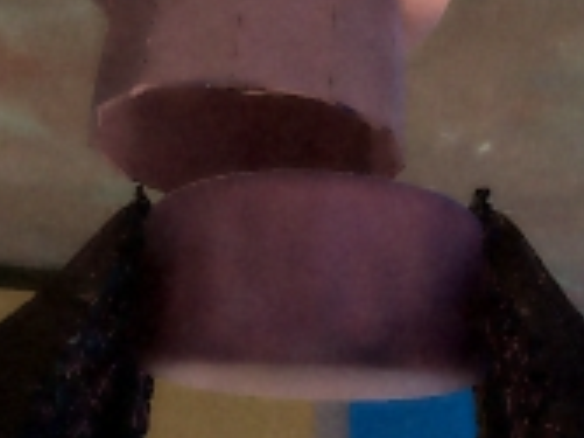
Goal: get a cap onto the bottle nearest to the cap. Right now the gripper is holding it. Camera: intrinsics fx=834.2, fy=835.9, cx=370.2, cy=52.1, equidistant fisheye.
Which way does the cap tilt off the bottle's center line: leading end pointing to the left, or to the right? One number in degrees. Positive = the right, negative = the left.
-1
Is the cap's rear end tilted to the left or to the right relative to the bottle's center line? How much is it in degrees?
right, 1°
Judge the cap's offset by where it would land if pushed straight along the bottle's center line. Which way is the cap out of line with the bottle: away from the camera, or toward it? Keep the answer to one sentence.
It is out of line away from the camera.
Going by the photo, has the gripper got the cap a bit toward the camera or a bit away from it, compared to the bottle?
A bit away from the camera, 13 mm.
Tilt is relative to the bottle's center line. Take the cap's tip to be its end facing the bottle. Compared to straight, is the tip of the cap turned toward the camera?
Yes
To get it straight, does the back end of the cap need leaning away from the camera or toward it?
Toward the camera
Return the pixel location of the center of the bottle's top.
[243, 156]
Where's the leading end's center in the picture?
[316, 224]
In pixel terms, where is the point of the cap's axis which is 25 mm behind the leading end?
[310, 380]
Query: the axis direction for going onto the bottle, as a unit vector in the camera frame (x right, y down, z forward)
[0.02, -0.86, 0.51]
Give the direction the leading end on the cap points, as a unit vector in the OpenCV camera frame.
[0.01, -0.87, 0.49]
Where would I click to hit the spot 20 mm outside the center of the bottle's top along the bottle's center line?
[231, 288]
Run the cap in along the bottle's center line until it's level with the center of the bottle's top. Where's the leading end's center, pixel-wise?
[317, 194]
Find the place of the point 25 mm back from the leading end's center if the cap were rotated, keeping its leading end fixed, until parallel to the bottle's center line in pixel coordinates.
[308, 380]
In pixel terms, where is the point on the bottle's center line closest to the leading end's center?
[240, 189]
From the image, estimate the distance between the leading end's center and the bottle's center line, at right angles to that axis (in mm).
18 mm
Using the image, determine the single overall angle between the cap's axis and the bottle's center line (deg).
2°
